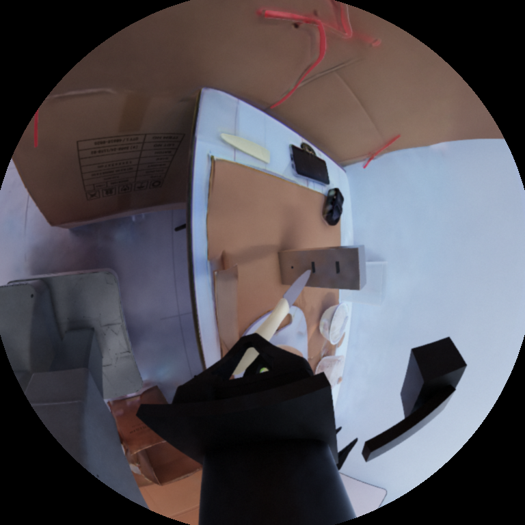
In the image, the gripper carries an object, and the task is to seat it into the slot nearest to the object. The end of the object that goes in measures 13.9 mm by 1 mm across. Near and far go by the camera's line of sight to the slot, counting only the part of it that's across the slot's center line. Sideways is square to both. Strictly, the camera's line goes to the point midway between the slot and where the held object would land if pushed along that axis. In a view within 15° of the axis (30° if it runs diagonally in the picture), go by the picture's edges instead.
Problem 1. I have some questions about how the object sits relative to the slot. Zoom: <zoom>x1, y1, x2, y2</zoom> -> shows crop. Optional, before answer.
<zoom>250, 210, 350, 310</zoom>
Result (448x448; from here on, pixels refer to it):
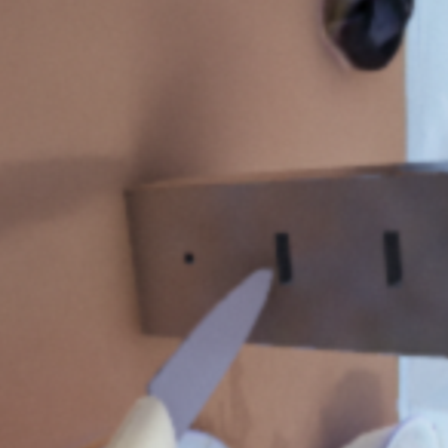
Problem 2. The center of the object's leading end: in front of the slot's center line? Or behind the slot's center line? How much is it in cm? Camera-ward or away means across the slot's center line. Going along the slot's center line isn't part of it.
Behind, 0.4 cm
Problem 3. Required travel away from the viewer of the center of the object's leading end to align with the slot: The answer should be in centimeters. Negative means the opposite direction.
-0.4
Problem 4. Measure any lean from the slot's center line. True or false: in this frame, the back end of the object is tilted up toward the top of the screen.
False
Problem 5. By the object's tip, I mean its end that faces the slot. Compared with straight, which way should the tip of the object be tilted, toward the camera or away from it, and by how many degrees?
Toward the camera, 10°
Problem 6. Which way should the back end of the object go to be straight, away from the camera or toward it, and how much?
Away from the camera, 10 degrees.
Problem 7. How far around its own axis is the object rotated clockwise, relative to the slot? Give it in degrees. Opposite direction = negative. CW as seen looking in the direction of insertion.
+2
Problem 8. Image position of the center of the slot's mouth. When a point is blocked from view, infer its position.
(283, 259)
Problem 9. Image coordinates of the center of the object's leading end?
(271, 271)
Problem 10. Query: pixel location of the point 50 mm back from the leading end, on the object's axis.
(224, 335)
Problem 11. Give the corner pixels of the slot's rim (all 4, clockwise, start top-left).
(274, 233), (288, 233), (293, 285), (279, 285)
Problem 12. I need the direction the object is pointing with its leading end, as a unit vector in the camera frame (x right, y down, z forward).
[0.49, -0.34, 0.80]
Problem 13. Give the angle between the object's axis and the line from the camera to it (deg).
28°
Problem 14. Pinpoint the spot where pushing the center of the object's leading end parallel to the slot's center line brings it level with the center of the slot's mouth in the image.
(278, 268)
